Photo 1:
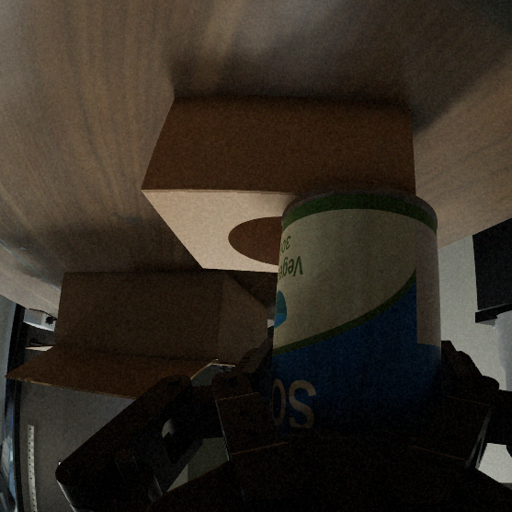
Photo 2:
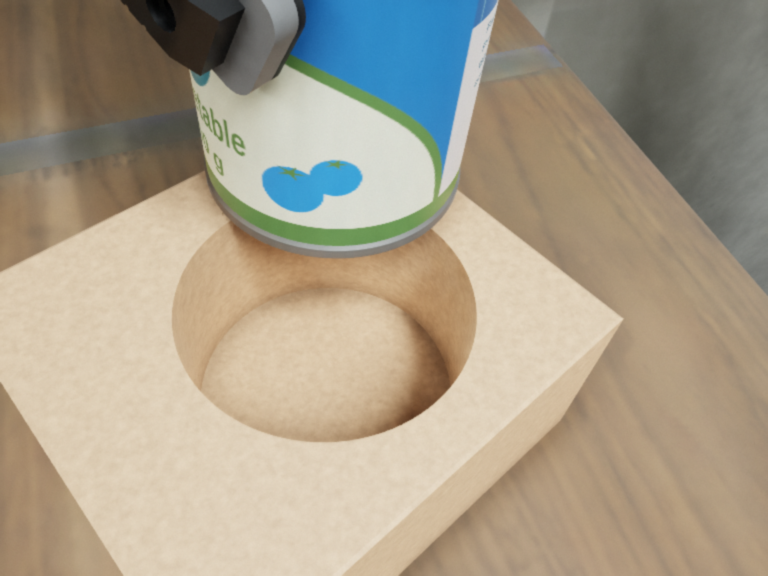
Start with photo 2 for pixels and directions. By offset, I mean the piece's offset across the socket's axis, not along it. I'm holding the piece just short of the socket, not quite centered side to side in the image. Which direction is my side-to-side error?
Rightward.
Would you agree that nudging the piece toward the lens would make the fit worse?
No
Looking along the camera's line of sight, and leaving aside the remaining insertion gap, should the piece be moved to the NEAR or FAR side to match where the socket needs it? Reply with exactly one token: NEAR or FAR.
NEAR
